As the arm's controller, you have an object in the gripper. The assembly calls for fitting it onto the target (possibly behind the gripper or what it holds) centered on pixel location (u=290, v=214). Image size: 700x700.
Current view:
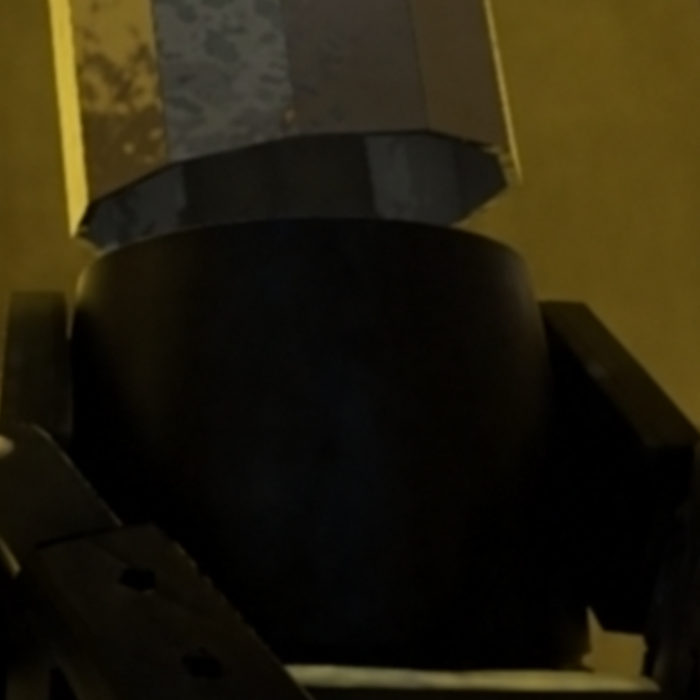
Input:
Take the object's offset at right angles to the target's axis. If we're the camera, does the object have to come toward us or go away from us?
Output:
toward us
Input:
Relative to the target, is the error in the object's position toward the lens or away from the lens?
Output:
Away from the lens
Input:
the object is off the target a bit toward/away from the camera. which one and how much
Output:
away, 6 mm
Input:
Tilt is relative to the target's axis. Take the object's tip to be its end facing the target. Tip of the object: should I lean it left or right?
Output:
Left.
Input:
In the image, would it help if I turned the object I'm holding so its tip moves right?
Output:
No
